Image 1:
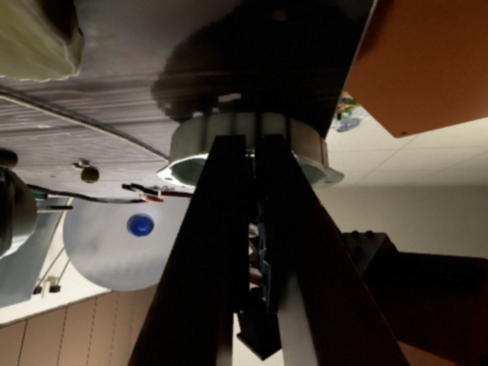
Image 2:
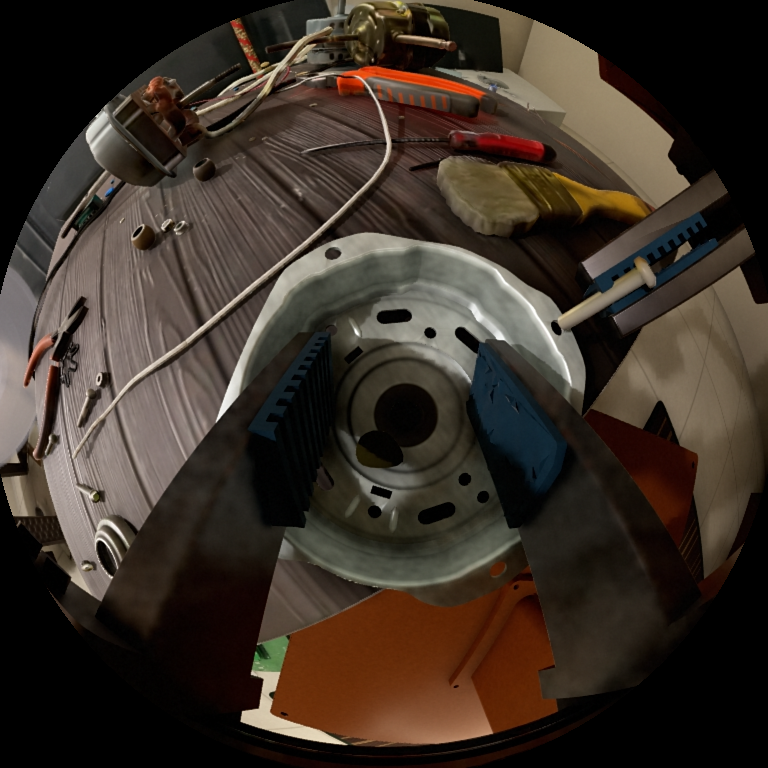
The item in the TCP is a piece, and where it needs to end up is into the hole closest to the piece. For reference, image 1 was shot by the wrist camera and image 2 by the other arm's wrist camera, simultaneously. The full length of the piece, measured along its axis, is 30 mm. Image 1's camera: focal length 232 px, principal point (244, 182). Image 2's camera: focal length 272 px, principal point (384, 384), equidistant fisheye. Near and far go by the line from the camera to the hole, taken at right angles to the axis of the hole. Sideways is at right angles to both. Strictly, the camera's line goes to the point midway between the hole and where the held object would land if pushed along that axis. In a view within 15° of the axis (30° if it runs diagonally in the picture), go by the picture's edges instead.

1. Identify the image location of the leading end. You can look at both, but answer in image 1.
(248, 157)

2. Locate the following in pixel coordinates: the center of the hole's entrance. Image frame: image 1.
(248, 153)

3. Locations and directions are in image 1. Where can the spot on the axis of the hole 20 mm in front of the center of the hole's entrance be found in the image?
(247, 205)

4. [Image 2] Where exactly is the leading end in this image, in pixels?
(561, 324)

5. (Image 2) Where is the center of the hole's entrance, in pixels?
(557, 327)

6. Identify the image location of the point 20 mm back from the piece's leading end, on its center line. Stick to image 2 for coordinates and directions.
(618, 289)

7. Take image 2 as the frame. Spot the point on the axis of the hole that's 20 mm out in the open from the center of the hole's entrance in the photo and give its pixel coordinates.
(602, 295)

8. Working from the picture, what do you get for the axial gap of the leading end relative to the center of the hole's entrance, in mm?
1.9

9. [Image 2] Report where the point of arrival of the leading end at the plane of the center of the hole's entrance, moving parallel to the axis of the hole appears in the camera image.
(557, 327)

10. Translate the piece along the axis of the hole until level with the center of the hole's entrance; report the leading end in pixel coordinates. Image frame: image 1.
(248, 153)

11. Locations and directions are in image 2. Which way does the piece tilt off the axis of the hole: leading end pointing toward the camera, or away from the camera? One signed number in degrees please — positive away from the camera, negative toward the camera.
-20

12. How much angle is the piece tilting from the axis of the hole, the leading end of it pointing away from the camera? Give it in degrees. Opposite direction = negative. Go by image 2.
-20

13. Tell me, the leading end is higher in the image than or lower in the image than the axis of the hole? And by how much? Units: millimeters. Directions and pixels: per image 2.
0.1 mm higher
